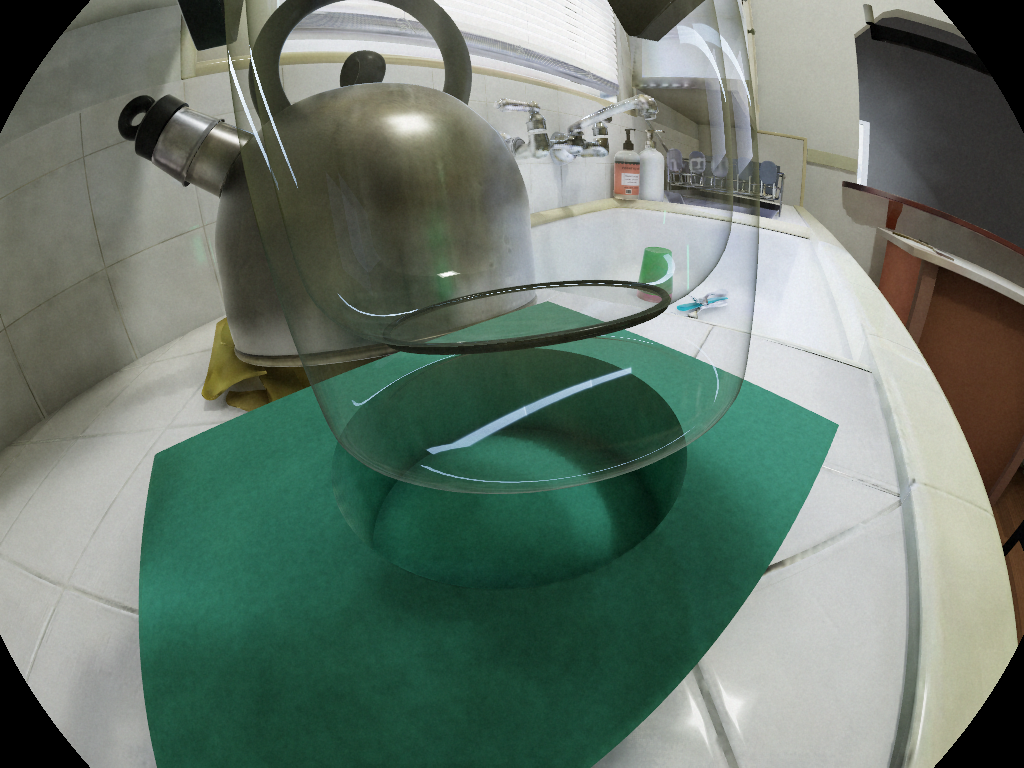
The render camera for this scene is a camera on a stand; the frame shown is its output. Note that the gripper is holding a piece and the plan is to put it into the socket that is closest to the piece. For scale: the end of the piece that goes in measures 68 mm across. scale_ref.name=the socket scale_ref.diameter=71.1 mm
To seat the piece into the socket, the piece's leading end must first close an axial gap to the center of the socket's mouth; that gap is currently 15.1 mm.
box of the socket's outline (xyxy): [331, 347, 686, 587]
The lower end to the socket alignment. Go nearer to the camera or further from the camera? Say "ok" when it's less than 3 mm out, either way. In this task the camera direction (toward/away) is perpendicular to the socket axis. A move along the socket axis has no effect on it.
further
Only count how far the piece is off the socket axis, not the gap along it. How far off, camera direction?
8.1 mm too close to the camera.
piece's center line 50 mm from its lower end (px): [488, 69]
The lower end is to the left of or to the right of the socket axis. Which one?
right
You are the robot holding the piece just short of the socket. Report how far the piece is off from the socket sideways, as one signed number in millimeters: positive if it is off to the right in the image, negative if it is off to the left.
+5.7 mm
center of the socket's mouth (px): [505, 427]
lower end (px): [535, 382]
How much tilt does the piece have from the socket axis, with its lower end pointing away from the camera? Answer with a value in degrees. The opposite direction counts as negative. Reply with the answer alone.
-10
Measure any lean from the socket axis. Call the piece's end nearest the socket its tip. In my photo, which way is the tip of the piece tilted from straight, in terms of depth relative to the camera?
Toward the camera
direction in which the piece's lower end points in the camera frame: [0.15, 0.92, 0.36]
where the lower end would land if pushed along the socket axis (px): [537, 453]
